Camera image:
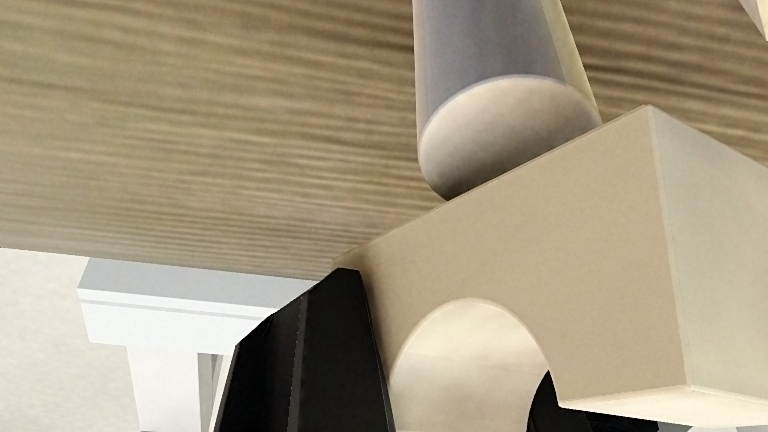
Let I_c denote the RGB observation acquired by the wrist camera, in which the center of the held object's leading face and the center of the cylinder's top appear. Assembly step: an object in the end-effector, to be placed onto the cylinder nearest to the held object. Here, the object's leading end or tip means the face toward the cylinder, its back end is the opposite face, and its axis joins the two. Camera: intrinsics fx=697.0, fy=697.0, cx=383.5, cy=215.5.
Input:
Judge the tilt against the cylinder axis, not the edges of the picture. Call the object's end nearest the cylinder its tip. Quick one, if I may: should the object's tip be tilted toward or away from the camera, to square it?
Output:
Away
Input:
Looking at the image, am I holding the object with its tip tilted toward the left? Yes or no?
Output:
No
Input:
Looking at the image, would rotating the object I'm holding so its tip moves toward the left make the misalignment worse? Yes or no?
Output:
No
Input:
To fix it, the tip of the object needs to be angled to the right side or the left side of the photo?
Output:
It needs to be angled to the left side.
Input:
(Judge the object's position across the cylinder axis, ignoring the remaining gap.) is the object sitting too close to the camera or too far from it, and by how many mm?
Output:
too far from the camera, 1 mm
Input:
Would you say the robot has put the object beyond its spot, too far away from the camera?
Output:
Yes
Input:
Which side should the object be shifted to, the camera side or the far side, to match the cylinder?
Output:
The camera side, 1 mm.
